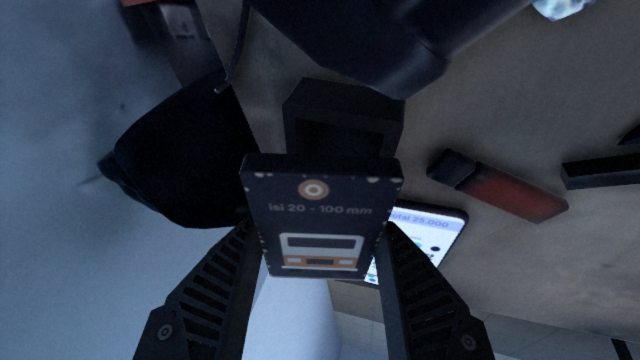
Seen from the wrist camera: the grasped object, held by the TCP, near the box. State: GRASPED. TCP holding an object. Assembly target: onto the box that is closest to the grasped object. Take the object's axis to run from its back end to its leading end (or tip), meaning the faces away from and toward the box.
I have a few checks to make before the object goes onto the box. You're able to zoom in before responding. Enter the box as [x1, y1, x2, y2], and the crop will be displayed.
[210, 30, 490, 310]
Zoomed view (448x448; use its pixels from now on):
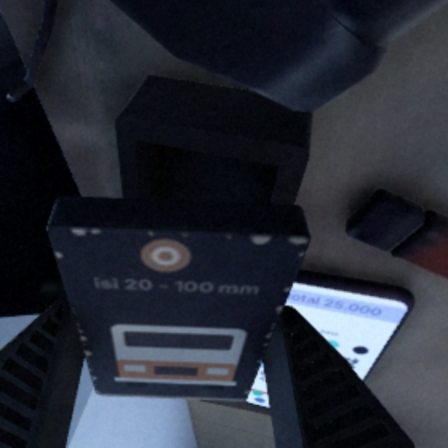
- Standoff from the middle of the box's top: 35 mm

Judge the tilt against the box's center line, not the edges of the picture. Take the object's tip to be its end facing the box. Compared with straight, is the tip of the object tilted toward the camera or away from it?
The tip is tilted 3° away from the camera.

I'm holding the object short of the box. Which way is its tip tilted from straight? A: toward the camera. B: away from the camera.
B
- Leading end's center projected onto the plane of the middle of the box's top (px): (200, 235)

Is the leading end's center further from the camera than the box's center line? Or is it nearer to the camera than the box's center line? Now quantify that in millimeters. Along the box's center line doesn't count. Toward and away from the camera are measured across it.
Nearer, 3 mm

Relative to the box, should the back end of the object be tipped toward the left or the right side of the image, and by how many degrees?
Toward the left side, 14 degrees

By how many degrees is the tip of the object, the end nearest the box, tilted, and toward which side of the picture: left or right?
14° to the left
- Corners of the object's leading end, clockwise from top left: (52, 195), (307, 205), (245, 378), (99, 373)
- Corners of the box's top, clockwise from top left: (113, 113), (314, 148), (256, 323), (131, 292)
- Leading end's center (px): (175, 311)

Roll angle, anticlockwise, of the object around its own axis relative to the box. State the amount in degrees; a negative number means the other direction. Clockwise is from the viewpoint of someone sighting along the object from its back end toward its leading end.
0
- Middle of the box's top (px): (198, 239)
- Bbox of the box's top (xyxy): [113, 113, 314, 323]
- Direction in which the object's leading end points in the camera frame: [0.03, -0.73, 0.68]
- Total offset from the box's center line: 3 mm
